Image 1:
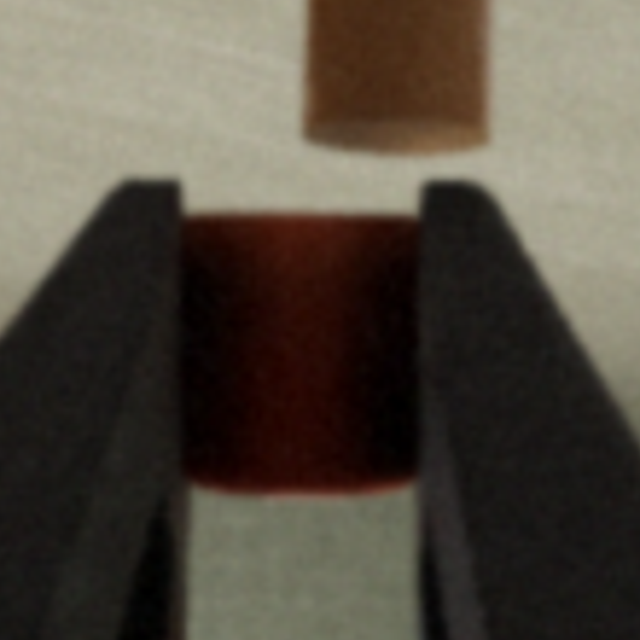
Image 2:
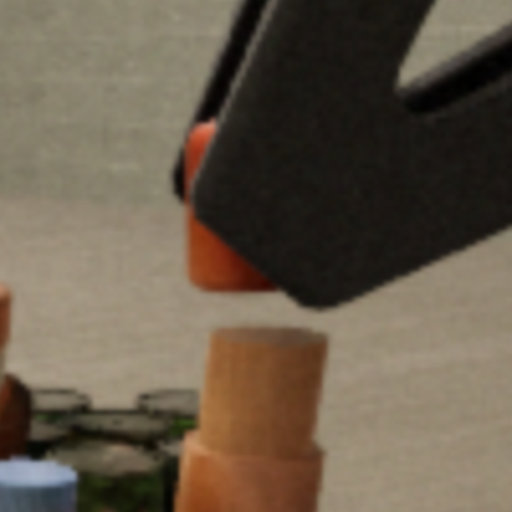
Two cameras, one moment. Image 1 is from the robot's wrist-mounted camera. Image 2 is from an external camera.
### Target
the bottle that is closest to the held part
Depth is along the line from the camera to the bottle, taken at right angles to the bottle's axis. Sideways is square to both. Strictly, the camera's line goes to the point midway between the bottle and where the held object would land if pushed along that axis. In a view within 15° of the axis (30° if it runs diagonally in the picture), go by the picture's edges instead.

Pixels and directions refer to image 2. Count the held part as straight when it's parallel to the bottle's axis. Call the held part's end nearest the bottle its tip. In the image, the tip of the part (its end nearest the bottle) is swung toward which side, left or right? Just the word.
right

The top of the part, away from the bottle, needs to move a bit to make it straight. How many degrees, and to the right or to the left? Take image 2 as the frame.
8° to the right

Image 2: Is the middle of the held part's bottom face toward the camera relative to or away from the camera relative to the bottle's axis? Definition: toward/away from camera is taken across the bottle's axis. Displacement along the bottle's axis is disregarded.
away
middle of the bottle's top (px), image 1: (396, 138)
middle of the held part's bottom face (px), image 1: (301, 213)
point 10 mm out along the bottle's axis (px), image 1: (392, 341)
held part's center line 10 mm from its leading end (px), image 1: (300, 418)
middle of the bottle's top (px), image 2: (269, 335)
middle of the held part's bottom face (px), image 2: (266, 280)
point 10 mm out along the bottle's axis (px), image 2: (286, 211)
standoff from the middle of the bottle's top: 3.8 mm
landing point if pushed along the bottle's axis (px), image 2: (260, 325)
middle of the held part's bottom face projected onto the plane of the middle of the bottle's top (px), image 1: (304, 135)
